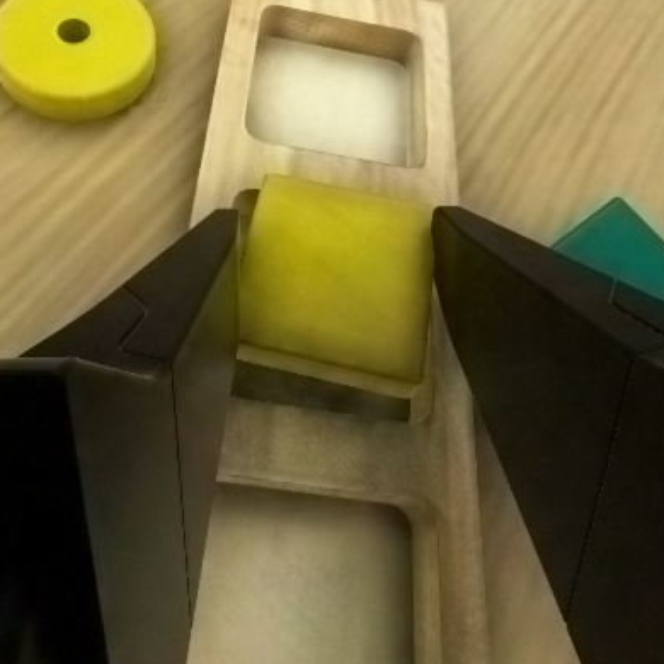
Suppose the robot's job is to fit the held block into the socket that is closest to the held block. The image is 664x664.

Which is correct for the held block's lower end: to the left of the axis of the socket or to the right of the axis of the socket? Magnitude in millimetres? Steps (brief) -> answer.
Lower end at (331, 291), socket at (327, 296)
Gap along the axis ≈ 3.1 mm
Pushed straight in, it lands at (327, 296)
Its miss has a component of 0.3 px to the left
Scale that way ≈ 5.34 px/mm
Offset = 0.3 / 5.34 = 0.1 mm
Answer: left, 0.1 mm
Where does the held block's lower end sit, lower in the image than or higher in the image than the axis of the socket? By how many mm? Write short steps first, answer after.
Lower end at (331, 291), socket at (327, 296)
Gap along the axis ≈ 3.1 mm
Pushed straight in, it lands at (327, 296)
Its miss has a component of 0.0 px toward the top of the picture
Scale that way ≈ 5.3 px/mm
Offset = 0.0 / 5.3 = 0.0 mm
Answer: 0.0 mm
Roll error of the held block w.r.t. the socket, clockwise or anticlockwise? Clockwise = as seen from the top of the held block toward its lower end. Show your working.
Across its lower end, its midline runs from (245, 272) to (420, 310)
Matched to the socket, that would run from (243, 282) to (420, 300)
So it's rolled about 7° clockwise
Answer: clockwise
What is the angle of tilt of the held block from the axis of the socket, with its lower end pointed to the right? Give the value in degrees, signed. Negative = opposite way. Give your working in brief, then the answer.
Lower end at (331, 291)
10 mm back along its center line: (336, 268)
If it were straight, that would be at (345, 270)
The difference has a component of 9.0 px to the left
At about 5.87 px/mm, that's 9.0 / 5.87 = 1.5 mm
Its top leans asin(1.5 / 10) = 9° that way, so its lower end points to the right
Answer: 9
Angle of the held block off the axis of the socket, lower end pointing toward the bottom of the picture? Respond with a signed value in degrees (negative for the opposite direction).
2
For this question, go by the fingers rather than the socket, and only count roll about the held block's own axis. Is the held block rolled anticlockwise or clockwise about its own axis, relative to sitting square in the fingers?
clockwise
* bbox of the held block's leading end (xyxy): [222, 198, 428, 402]
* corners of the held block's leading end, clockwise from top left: (264, 198), (428, 232), (410, 402), (222, 357)
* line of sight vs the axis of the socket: 24 deg
